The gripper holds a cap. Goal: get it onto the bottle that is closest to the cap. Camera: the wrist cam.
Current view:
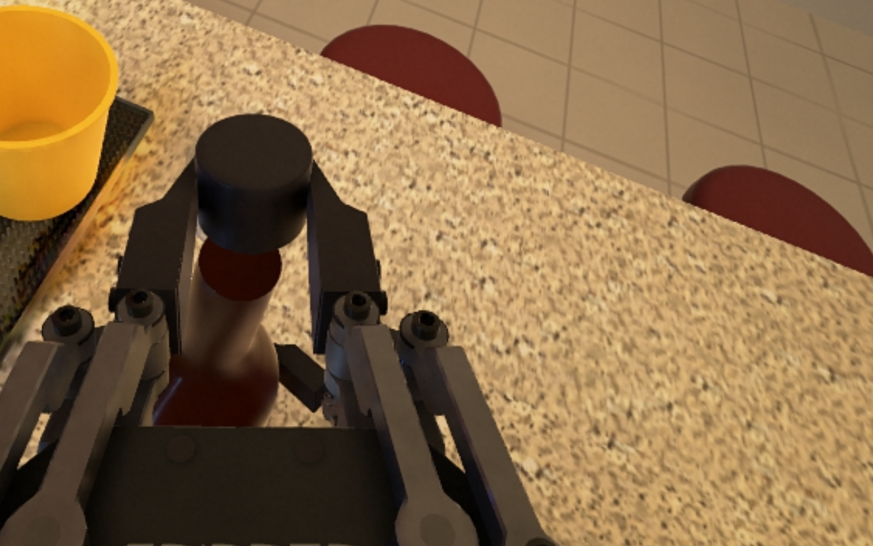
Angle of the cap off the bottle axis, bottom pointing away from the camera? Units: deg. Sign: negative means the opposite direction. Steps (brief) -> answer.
Bottom at [252, 211]
20 mm back along its center line: [253, 158]
If it were straight, that would be at [265, 173]
The difference has a component of 11.6 px away from the camera
At about 3.1 px/mm, that's 11.6 / 3.1 = 3.7 mm
Its rear end leans asin(3.7 / 20) = 11° that way, so its bottom points towards the camera
=> -11

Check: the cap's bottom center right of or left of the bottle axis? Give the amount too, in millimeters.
left, 1.8 mm

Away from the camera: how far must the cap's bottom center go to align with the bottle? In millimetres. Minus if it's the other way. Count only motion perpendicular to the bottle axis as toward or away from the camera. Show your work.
Bottom at [252, 211], bottle at [241, 259]
Gap along the axis ≈ 37.3 mm
Pushed straight on, it lands at [232, 269]
Its miss has a component of 12.2 px towards the camera
Scale that way ≈ 2.77 px/mm
Offset = 12.2 / 2.77 = 4.4 mm
=> 4.4

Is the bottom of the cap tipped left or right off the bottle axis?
right

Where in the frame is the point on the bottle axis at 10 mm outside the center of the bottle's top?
[246, 245]
